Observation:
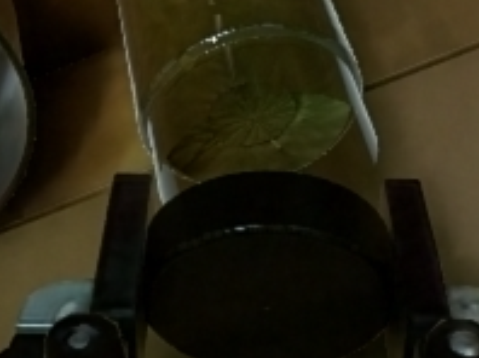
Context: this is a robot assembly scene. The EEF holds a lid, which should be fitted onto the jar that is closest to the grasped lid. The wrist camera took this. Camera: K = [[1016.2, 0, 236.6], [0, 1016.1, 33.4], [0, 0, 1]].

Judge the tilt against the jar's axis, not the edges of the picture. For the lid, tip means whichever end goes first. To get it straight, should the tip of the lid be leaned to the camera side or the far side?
Lean it 2° to the camera side.
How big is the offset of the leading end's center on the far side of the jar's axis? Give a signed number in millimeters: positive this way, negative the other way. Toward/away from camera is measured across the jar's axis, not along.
13.6
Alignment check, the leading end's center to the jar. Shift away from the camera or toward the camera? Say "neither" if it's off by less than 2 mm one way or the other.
toward
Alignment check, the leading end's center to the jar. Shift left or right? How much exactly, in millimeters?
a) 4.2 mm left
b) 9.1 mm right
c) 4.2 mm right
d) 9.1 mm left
c
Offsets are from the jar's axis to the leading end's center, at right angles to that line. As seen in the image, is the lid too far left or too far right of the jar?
Too far left
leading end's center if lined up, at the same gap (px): [277, 199]
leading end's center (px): [266, 249]
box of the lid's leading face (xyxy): [144, 169, 389, 316]
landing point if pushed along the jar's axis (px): [245, 169]
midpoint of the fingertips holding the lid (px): [266, 210]
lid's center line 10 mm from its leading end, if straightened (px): [279, 295]
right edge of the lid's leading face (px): [389, 236]
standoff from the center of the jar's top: 19.1 mm
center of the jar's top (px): [254, 119]
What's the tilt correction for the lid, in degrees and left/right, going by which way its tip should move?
12° left
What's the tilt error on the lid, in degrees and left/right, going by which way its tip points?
12° right
